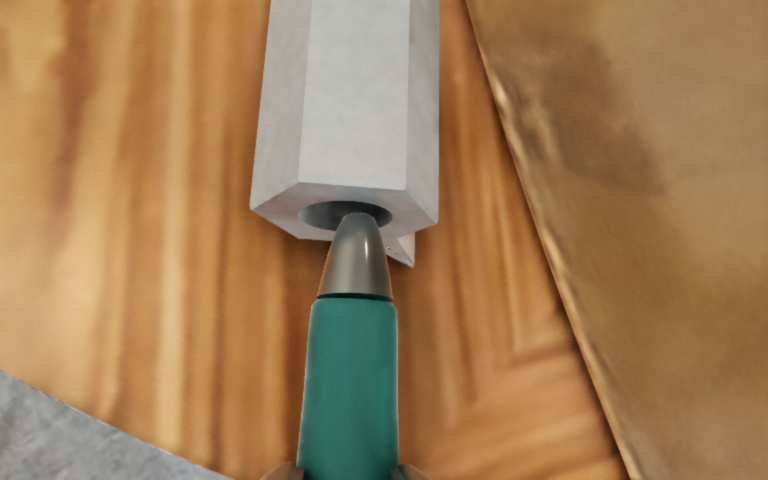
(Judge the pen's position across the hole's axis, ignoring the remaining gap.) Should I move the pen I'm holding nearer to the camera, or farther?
I should move it farther.
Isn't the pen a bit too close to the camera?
Yes
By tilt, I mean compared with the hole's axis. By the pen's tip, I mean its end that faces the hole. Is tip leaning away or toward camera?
toward
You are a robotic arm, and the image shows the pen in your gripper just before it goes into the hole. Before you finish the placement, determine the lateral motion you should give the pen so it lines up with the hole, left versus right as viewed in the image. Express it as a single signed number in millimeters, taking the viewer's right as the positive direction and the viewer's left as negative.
-1.7 mm
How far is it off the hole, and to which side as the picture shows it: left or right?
1.7 mm to the right
